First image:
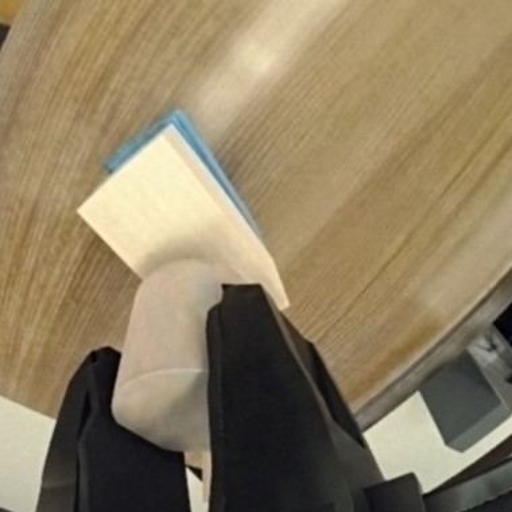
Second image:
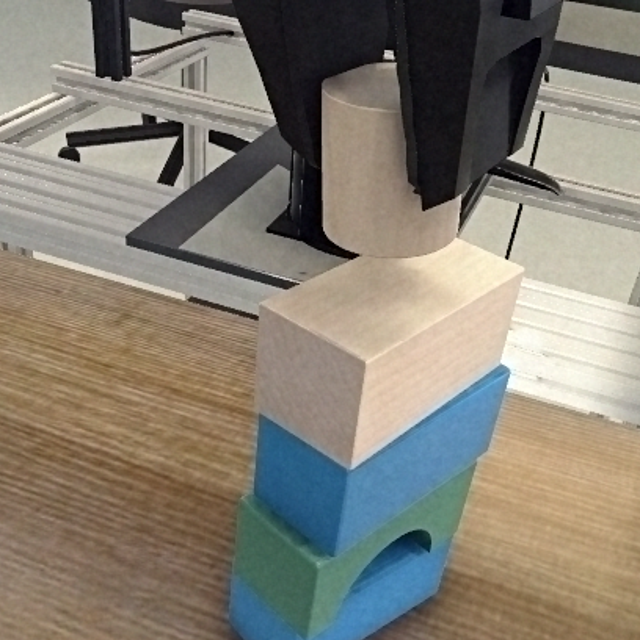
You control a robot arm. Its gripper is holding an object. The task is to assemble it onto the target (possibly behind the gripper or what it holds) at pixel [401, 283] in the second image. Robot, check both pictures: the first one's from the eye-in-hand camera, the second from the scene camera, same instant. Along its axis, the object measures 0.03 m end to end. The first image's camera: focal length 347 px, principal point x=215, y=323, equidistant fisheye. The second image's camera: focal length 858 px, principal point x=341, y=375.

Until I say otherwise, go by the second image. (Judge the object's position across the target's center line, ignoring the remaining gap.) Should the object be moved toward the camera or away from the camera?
away from the camera

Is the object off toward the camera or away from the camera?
toward the camera

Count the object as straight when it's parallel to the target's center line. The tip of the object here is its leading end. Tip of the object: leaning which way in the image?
Right

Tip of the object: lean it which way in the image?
Left

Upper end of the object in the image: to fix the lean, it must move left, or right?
right

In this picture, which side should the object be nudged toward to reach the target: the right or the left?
It should be nudged toward the right.
